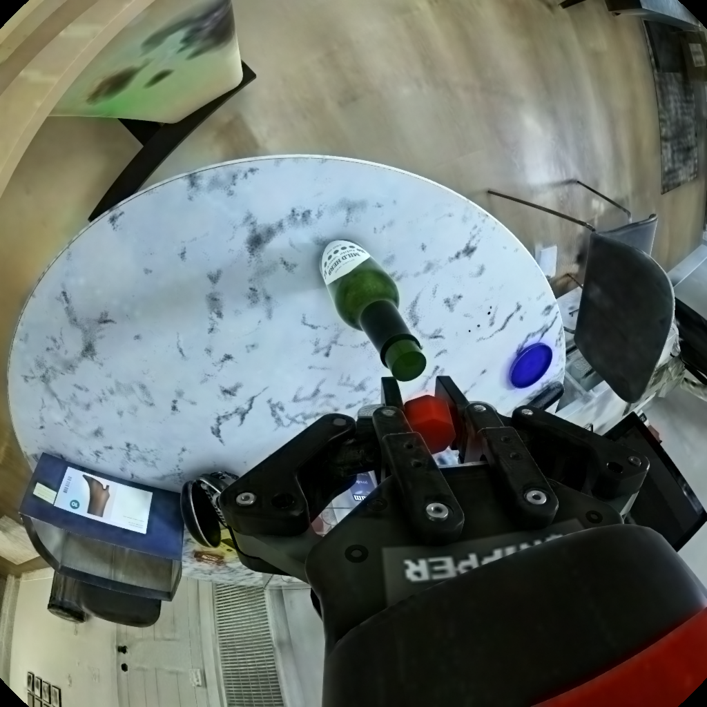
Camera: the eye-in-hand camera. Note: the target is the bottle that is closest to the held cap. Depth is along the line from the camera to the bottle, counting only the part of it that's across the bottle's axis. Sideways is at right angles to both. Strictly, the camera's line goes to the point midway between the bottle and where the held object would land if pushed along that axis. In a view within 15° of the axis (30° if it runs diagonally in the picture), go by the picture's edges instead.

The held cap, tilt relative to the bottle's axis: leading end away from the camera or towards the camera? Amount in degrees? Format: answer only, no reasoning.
Away, 9°

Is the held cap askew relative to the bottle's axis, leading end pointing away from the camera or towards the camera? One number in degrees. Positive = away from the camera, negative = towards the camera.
9

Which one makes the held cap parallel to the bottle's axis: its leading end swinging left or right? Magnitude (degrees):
Left, 10°

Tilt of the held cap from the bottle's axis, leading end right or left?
Right

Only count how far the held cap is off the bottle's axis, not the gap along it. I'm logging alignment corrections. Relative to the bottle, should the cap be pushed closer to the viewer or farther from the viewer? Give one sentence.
It should be pushed farther from the viewer.

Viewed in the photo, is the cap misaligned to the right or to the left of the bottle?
Left
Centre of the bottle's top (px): (409, 366)
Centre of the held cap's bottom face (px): (423, 415)
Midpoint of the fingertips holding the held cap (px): (414, 394)
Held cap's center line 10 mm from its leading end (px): (427, 431)
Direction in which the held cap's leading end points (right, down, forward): [0.00, -0.53, 0.85]
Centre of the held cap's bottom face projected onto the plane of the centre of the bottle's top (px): (396, 367)
